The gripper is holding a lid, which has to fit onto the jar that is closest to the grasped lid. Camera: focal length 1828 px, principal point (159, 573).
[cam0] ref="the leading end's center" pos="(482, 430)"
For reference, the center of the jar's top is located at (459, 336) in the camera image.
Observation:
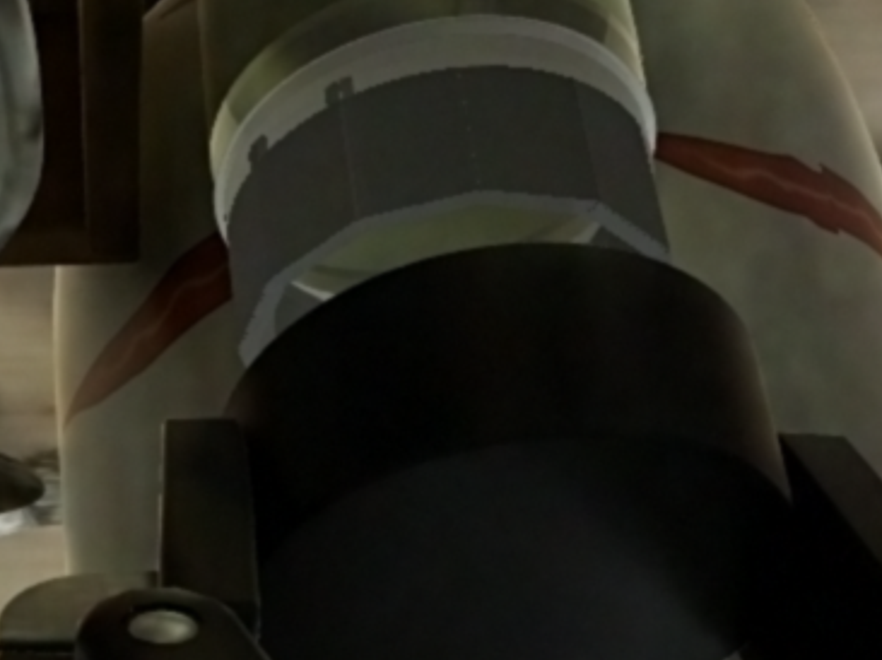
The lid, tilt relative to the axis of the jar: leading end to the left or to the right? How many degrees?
1° left
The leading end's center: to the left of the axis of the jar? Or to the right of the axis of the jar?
Right
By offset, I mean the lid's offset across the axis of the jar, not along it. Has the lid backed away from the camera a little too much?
No
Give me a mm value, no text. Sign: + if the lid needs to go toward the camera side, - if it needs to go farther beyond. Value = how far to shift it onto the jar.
-7.9
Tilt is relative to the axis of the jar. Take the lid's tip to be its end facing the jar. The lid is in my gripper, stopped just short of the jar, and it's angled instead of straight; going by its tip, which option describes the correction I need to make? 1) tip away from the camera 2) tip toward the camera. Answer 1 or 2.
2
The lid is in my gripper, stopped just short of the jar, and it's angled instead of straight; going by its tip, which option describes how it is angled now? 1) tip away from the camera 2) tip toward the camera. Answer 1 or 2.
1
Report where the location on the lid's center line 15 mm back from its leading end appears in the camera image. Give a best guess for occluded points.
(504, 563)
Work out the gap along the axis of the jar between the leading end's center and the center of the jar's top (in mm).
16.4
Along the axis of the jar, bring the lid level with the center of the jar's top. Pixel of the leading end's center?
(459, 288)
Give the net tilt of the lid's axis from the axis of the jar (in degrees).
6
